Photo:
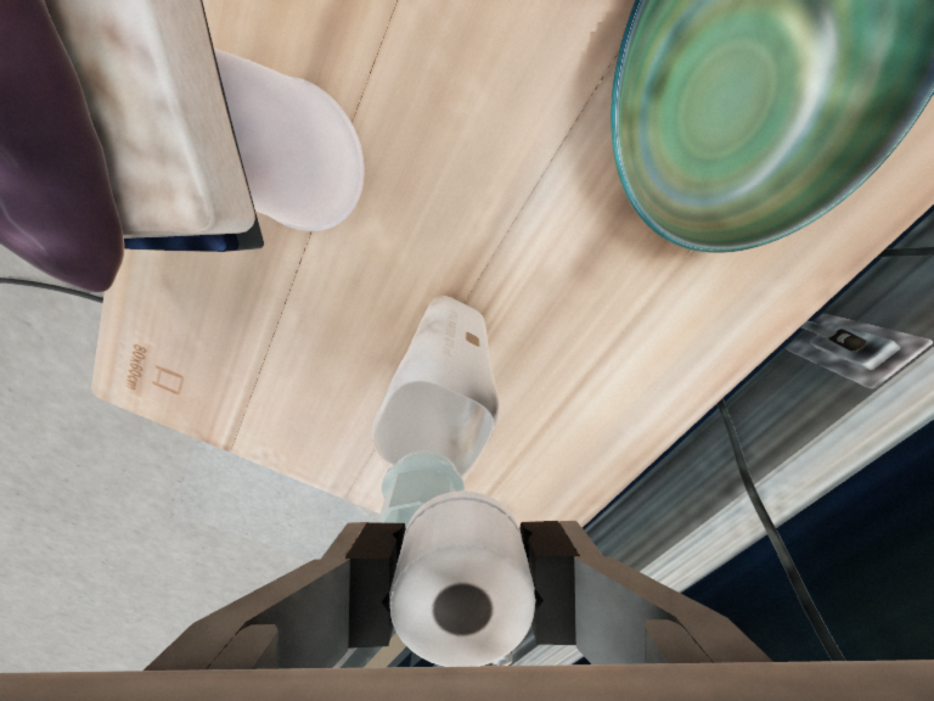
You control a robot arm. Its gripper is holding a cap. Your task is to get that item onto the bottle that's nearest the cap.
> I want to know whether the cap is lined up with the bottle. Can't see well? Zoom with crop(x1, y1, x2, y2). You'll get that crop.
crop(260, 360, 600, 700)
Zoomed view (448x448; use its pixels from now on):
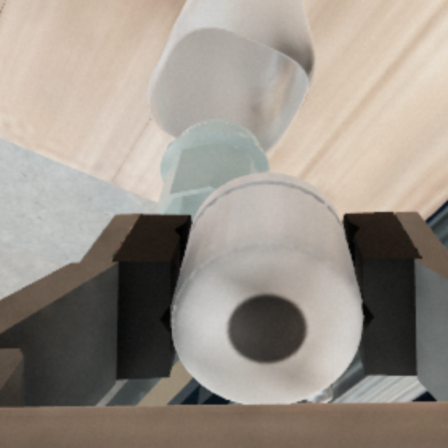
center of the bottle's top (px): (206, 225)
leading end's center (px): (267, 242)
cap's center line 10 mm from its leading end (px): (267, 286)
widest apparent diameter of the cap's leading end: 155 px
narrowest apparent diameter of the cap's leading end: 137 px
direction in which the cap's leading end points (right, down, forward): [-0.01, -0.15, 0.99]
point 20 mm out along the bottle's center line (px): (190, 321)
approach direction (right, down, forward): [0.00, -0.38, 0.93]
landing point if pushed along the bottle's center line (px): (268, 188)
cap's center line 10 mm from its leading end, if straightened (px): (266, 297)
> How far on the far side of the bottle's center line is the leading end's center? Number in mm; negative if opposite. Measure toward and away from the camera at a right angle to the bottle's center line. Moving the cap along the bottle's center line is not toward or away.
-13.9
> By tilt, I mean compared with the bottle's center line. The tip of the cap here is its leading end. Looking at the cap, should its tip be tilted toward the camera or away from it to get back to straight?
toward
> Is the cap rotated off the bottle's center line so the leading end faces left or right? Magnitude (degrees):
1 degree right
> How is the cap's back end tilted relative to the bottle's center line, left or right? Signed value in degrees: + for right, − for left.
-1
